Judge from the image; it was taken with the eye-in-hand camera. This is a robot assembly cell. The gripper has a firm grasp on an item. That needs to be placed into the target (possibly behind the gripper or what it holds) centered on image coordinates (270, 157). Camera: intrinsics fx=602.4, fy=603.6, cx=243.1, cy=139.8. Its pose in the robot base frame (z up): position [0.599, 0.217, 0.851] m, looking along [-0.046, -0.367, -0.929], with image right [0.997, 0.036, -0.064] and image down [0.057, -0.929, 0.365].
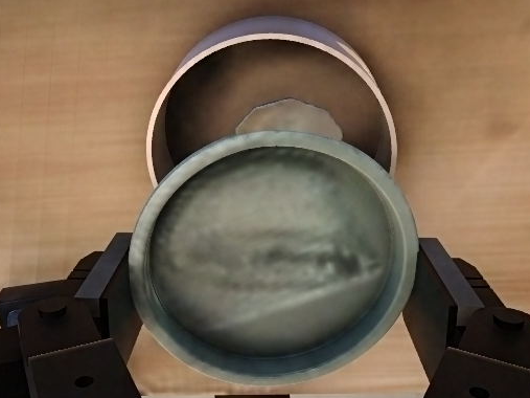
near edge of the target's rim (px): (275, 37)
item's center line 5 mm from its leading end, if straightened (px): (271, 262)
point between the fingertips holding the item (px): (274, 272)
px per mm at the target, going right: 4.0

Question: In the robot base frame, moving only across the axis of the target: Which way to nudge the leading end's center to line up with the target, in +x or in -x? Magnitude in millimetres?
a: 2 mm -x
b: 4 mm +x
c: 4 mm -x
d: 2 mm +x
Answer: a
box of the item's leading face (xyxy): [152, 138, 388, 348]

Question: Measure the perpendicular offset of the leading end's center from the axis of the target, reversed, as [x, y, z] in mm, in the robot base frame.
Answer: [-1.6, 18.0, 0.0]
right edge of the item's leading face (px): (388, 249)

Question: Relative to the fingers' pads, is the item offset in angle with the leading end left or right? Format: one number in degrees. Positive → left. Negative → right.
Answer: 6.4
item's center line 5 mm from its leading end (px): (273, 261)
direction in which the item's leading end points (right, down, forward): [-0.07, -0.34, 0.94]
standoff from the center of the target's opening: 14 mm

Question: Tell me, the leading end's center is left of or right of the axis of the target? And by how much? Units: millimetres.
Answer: right, 1 mm

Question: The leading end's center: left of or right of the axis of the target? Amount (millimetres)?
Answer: right, 1 mm
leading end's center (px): (271, 250)

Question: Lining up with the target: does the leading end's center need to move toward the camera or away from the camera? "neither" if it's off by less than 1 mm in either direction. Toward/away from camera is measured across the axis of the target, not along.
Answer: toward

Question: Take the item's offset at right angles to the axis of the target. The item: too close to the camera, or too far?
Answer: Too far

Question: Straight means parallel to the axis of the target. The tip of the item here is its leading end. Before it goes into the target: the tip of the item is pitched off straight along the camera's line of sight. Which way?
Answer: Away from the lens

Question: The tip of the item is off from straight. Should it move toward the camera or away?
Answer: toward

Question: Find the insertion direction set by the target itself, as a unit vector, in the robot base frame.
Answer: [0.00, 0.00, -1.00]

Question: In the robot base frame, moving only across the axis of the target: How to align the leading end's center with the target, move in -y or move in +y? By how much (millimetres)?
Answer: +y, 18 mm
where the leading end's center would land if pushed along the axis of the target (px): (272, 222)
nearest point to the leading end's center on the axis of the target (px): (268, 181)
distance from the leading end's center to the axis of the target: 18 mm
